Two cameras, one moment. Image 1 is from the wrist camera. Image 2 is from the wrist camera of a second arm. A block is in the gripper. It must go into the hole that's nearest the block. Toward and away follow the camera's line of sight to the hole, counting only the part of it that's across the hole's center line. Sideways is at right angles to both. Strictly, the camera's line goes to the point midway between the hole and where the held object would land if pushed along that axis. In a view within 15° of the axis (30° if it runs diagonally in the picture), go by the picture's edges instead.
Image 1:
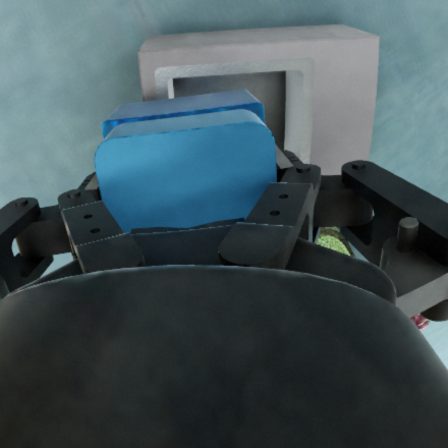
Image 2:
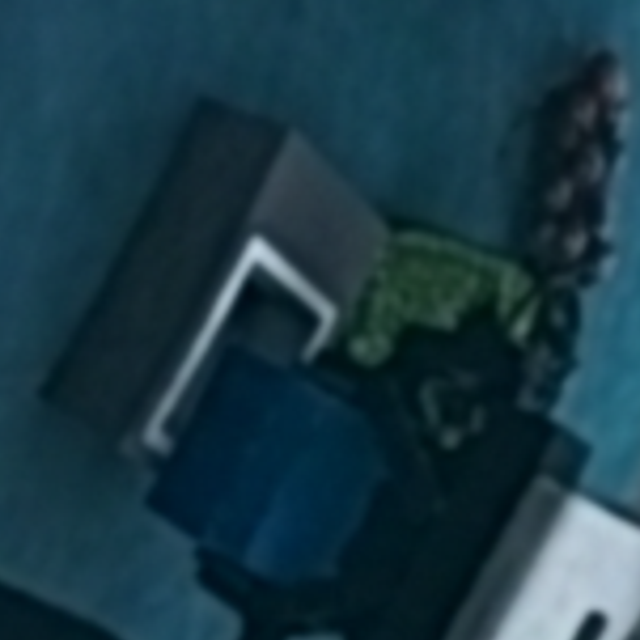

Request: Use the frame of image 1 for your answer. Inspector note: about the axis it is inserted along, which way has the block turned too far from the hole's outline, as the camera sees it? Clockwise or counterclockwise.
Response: counterclockwise
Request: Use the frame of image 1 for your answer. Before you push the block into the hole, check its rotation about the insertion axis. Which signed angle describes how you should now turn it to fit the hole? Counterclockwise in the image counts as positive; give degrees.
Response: -3°
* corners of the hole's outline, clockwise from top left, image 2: [254, 256], [324, 319], [233, 481], [157, 429]
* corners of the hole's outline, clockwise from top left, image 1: [167, 78], [303, 69], [297, 187], [177, 196]
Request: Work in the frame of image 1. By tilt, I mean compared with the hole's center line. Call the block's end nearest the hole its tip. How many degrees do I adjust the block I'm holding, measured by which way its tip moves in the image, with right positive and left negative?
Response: 2°
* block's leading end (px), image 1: [190, 158]
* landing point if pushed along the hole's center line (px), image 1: [190, 151]
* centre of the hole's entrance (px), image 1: [238, 137]
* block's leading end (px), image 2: [230, 447]
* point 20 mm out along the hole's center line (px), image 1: [243, 155]
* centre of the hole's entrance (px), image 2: [245, 373]
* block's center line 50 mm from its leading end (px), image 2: [312, 494]
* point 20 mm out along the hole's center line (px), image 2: [281, 393]
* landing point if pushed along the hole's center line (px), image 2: [216, 439]
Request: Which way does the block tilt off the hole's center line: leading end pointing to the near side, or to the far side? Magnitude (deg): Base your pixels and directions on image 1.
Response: far side, 8°
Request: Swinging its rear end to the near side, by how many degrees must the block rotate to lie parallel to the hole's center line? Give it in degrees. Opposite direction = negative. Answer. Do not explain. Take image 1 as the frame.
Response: -8
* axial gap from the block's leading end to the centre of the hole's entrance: 8 mm
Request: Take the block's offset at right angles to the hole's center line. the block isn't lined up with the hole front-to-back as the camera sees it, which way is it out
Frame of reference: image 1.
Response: back, away from the camera
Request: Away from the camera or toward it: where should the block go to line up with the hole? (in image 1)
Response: Toward it
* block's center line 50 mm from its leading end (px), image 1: [190, 202]
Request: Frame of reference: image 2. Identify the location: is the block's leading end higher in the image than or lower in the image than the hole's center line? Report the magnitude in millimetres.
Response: lower, 25 mm
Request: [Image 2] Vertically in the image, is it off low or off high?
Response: Low
